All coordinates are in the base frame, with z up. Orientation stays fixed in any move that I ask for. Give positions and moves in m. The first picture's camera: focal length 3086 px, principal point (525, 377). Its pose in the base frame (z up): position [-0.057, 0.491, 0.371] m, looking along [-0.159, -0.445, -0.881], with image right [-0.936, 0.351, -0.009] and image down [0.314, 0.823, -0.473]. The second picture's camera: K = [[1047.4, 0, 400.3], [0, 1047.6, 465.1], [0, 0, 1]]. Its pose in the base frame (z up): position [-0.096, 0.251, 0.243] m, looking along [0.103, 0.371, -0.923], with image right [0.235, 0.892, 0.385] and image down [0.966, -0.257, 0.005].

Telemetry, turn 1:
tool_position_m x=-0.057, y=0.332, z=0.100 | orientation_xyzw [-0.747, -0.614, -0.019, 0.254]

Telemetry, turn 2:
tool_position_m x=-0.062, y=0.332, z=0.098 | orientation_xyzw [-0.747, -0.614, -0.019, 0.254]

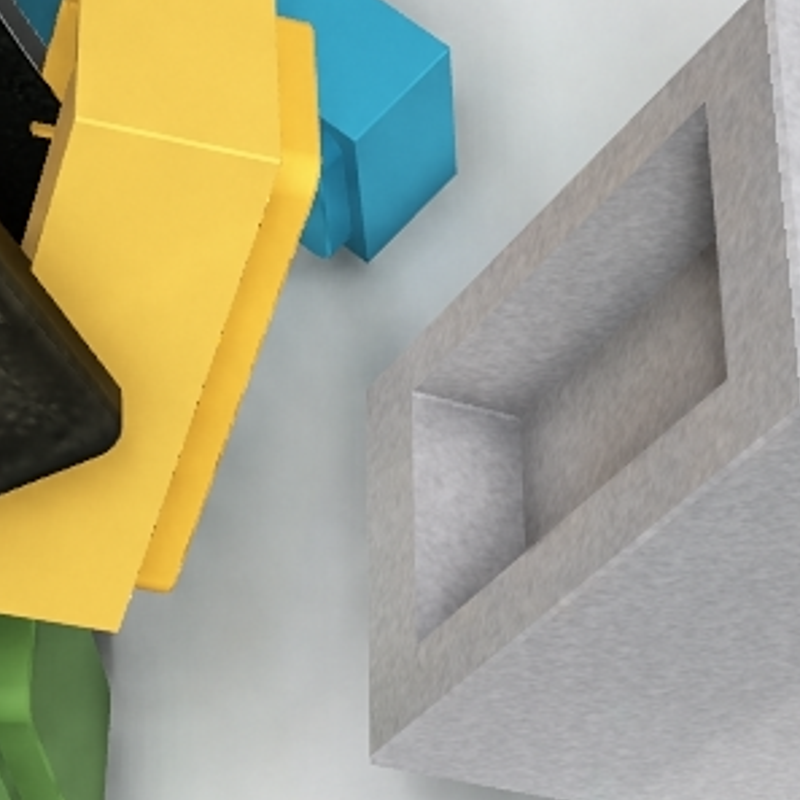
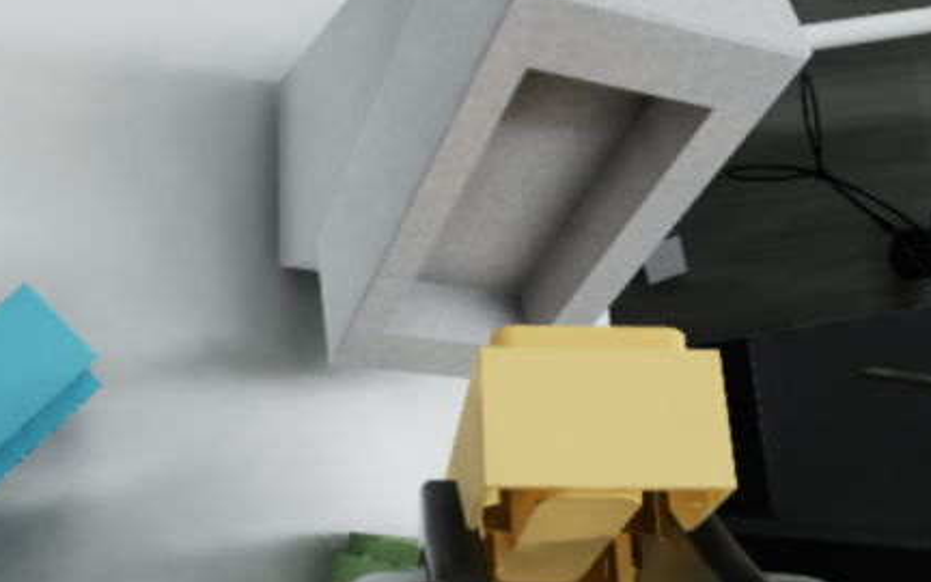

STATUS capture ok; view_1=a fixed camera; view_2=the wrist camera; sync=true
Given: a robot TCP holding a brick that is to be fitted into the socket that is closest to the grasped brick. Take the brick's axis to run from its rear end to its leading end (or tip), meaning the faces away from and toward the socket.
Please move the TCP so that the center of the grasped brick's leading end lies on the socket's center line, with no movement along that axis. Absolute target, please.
x=-0.063, y=0.334, z=0.101
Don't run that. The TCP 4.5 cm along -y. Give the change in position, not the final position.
x=0.000, y=-0.045, z=0.000
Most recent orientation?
[-0.747, -0.614, -0.019, 0.254]
